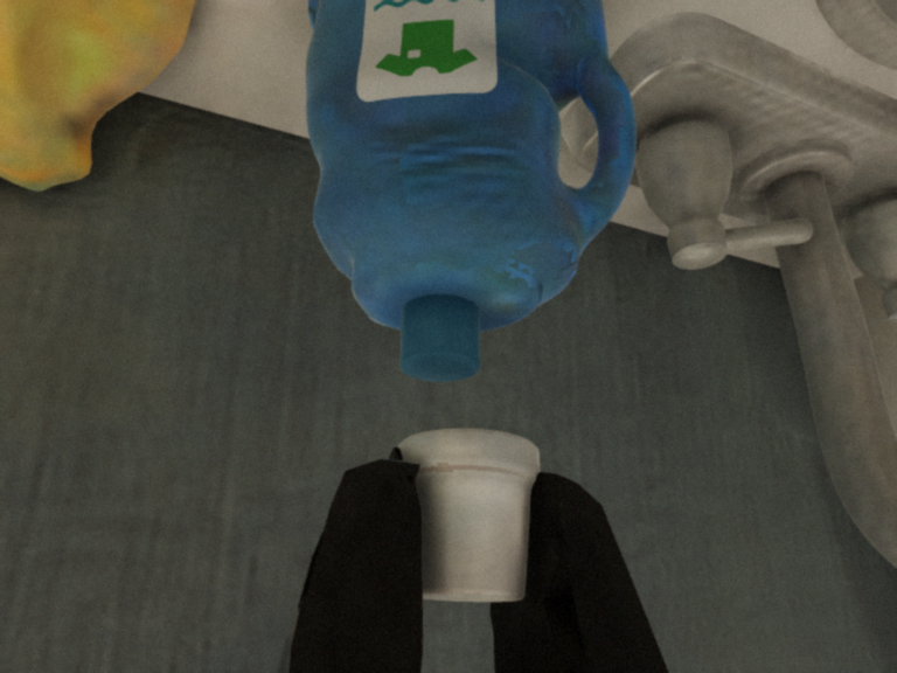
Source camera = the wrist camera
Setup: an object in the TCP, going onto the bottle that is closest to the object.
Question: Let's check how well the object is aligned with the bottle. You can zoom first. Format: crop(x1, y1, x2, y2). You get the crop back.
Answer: crop(290, 230, 670, 610)
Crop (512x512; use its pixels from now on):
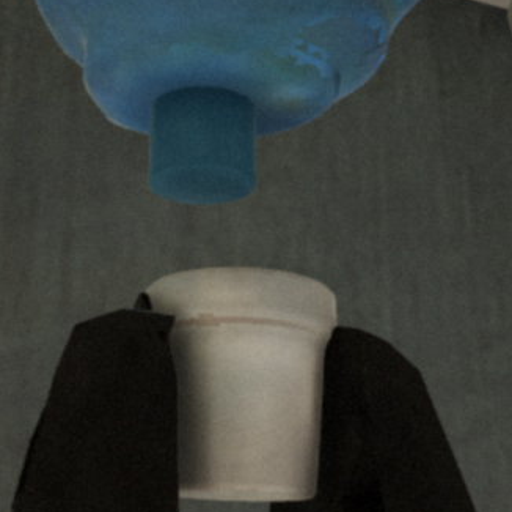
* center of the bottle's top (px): x=202, y=187
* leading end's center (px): x=239, y=296
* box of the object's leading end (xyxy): [144, 265, 335, 321]
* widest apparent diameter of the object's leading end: 191 px
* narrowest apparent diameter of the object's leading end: 55 px
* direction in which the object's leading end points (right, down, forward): [0.03, -0.89, 0.46]
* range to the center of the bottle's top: 11.5 cm
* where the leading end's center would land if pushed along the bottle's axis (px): x=239, y=181
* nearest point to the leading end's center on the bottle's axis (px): x=200, y=300
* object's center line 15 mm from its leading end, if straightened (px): x=239, y=416

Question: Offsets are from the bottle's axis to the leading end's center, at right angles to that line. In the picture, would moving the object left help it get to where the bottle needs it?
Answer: Yes

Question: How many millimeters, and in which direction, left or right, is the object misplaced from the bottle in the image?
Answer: 5.3 mm, right

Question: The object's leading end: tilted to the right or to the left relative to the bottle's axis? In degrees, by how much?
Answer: 1 deg right

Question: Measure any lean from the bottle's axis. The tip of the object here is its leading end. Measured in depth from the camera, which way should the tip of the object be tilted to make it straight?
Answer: Toward the camera

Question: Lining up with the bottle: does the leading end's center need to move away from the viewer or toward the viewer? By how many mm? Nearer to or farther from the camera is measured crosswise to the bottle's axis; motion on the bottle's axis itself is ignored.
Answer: 2.8 mm away
